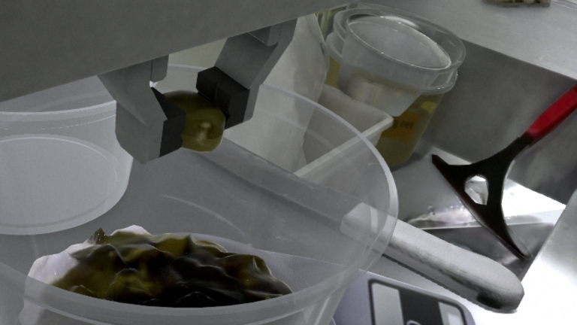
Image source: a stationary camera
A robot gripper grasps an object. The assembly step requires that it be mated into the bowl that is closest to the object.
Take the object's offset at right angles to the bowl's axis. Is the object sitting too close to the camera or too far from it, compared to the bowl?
Too far

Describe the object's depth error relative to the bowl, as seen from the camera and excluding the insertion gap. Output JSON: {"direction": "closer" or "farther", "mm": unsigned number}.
{"direction": "farther", "mm": 8.3}

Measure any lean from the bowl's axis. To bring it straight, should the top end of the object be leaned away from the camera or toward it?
Lean it 7 degrees away from the camera.

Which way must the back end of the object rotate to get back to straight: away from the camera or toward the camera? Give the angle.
Away from the camera, 7°

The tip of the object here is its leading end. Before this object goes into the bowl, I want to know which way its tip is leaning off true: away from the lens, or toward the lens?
Away from the lens

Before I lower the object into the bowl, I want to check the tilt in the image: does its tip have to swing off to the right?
Yes

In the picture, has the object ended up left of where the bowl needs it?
No

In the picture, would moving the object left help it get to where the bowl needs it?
Yes

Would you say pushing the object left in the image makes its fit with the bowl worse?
No
